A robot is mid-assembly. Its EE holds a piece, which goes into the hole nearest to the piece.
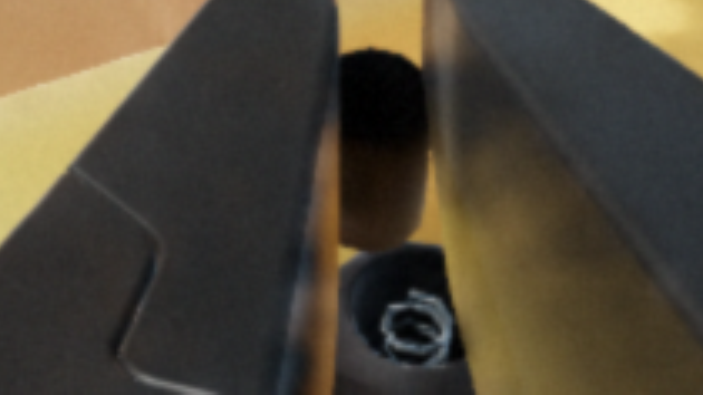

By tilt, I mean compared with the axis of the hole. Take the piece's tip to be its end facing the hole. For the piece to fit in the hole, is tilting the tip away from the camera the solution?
No
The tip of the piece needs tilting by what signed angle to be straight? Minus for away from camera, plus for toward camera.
+9°
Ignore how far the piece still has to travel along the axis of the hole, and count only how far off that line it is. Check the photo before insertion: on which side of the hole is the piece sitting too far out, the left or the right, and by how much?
The left, 3.8 mm
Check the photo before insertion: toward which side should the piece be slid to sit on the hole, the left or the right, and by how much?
The right, 3.8 mm
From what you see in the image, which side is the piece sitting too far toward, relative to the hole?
The left
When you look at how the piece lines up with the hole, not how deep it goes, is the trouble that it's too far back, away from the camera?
Yes
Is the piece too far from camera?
Yes
